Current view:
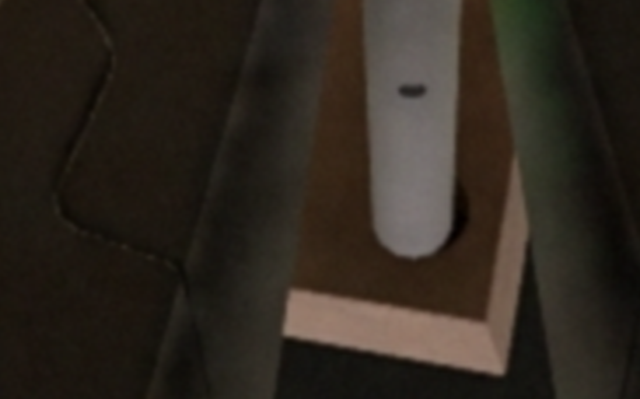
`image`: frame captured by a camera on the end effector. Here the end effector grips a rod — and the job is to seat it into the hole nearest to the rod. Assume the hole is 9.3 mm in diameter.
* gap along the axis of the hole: 8 mm
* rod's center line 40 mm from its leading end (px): (411, 49)
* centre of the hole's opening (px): (425, 208)
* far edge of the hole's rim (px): (409, 168)
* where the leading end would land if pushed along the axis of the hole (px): (423, 249)
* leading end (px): (412, 221)
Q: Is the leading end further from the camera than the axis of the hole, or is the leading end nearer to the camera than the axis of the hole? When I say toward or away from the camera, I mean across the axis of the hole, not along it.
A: nearer
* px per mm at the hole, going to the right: 9.7
